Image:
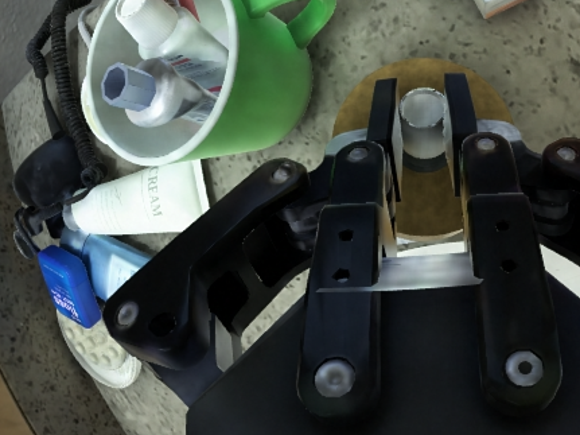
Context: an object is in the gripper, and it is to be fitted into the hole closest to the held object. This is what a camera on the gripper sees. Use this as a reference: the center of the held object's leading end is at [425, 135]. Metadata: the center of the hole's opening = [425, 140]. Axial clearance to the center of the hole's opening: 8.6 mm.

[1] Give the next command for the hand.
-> Swing the object's tail end 5.4 degrees right and 9.0 degrees closer to the camera, pivoting on its leading end. Move the object 0.7 mm farther from the camera. Then push it straight in.
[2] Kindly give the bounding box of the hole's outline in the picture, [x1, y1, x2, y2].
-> [398, 115, 451, 166]
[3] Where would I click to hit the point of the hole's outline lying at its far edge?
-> [427, 115]
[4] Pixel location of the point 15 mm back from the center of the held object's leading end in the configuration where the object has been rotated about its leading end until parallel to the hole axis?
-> [427, 121]
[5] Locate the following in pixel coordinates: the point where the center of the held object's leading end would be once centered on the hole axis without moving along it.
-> [425, 133]
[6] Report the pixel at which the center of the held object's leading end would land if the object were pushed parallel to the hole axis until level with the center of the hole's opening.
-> [424, 142]
